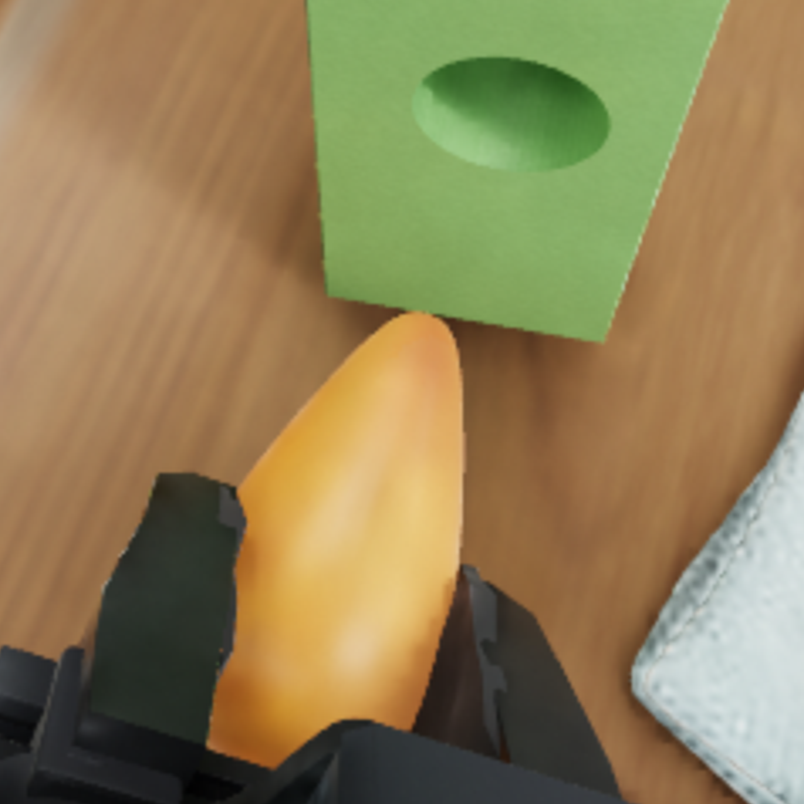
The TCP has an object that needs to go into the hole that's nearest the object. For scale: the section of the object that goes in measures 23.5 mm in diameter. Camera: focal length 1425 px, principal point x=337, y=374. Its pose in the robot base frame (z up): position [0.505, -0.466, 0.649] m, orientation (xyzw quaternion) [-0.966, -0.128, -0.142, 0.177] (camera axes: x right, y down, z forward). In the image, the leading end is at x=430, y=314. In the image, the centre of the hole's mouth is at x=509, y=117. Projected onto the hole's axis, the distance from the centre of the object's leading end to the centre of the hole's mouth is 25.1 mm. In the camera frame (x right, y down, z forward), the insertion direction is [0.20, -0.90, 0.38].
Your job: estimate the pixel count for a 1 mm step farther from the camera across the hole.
4.5
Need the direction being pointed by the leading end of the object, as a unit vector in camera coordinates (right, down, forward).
[0.36, -0.92, 0.18]
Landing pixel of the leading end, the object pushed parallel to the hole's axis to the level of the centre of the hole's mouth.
x=463, y=144
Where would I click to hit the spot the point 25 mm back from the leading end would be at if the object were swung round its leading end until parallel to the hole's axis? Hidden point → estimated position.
x=393, y=502
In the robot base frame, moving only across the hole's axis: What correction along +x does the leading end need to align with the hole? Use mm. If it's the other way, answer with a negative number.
2.4
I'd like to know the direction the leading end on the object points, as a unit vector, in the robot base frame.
[0.10, 0.97, 0.23]
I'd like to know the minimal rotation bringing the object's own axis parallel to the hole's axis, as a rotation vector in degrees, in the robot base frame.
[-13, 0, 6]
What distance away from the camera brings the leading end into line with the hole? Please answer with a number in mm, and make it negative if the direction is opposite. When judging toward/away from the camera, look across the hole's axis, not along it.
-8.0
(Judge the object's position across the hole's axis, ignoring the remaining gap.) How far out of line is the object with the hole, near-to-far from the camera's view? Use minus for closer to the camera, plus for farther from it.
+8.0 mm
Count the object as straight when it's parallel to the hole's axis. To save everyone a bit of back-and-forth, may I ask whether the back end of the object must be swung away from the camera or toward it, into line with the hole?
Toward
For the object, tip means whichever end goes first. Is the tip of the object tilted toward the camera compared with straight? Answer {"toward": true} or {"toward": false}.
{"toward": true}
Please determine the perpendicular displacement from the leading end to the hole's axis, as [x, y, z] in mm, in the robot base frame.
[2.4, 0.0, 9.3]
